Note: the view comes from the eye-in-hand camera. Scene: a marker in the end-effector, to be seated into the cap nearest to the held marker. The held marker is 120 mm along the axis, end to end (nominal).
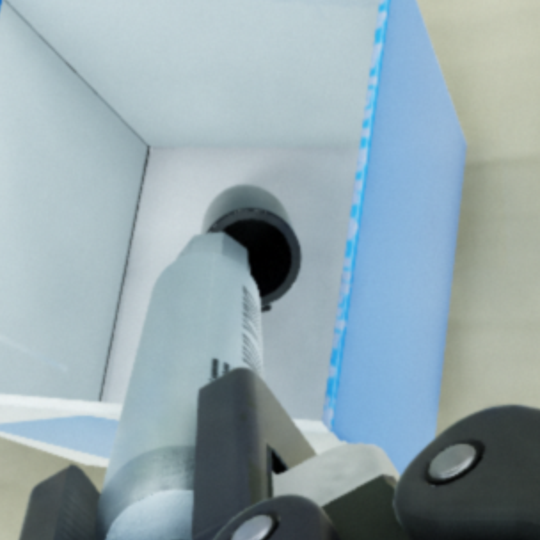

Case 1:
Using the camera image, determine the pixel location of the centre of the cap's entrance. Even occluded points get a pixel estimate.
(250, 259)

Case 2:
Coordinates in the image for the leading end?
(213, 267)

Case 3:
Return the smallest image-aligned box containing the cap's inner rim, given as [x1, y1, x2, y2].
[209, 218, 291, 298]

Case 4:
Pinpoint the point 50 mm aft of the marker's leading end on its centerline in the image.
(204, 351)

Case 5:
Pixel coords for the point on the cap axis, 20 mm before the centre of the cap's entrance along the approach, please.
(254, 283)

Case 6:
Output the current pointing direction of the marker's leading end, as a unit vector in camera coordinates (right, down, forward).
[0.00, -0.26, 0.97]

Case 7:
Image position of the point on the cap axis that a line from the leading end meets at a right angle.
(251, 262)

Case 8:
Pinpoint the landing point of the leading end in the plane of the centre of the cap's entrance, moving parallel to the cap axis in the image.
(213, 264)

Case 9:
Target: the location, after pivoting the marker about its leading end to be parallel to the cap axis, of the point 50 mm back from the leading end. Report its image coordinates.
(214, 340)

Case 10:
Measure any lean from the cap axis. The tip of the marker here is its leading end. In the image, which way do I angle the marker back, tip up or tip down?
Tip down

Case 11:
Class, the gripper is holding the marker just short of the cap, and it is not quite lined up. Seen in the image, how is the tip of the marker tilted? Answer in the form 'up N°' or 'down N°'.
up 2°

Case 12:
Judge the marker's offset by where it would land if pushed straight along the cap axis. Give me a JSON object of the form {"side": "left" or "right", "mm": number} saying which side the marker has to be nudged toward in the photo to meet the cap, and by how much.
{"side": "right", "mm": 8}

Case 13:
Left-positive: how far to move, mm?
-8 mm

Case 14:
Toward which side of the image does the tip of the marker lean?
Right

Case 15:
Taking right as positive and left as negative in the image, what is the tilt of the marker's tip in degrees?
2°

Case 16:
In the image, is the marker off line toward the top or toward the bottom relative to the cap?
Toward the bottom

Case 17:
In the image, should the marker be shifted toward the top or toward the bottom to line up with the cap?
Toward the top
